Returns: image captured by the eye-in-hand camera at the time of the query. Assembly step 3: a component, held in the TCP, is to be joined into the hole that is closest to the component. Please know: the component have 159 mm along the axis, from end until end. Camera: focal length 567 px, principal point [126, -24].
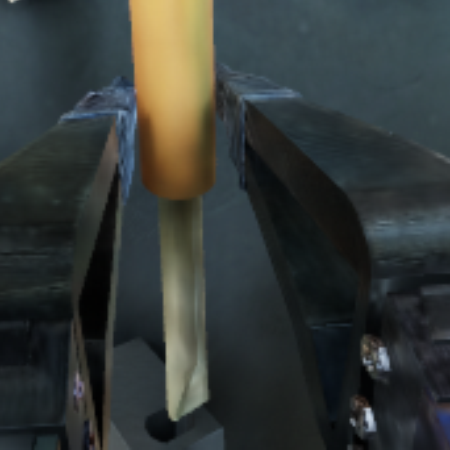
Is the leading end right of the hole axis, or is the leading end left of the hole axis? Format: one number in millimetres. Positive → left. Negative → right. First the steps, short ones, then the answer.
Leading end at [188, 407], hole at [170, 422]
Gap along the axis ≈ 7.9 mm
Pushed straight in, it lands at [189, 434]
Its miss has a component of 18.7 px right
Scale that way ≈ 3.4 px/mm
Offset = 18.7 / 3.4 = 5.5 mm
=> -5.5

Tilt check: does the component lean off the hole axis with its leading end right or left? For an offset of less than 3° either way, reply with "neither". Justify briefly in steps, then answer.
Leading end at [188, 407]
50 mm back along its center line: [182, 262]
If it were straight, that would be at [181, 237]
The difference has a component of 1.0 px left
At about 3.61 px/mm, that's 1.0 / 3.61 = 0.3 mm
Its back end leans asin(0.3 / 50) = 0° that way
=> neither

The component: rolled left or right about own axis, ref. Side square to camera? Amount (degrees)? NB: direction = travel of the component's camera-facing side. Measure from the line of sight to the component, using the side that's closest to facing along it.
Right, 33°

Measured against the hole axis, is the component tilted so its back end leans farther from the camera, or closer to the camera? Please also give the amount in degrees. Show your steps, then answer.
If it were straight, the component would be seen about 51° from end-on
It's seen about 38° from end-on
Its back end leans 51 - 38 = 13° closer to the camera, so its leading end points farther from the camera
=> Closer, 13°

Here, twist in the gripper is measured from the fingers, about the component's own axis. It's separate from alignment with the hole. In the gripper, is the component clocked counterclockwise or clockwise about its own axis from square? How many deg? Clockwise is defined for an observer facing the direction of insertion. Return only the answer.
Counterclockwise, 28°

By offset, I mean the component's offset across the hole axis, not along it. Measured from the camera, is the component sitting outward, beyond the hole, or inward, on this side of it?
Inward

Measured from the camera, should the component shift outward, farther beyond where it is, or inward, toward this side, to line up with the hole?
Outward
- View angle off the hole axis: 50°
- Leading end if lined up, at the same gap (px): [169, 396]
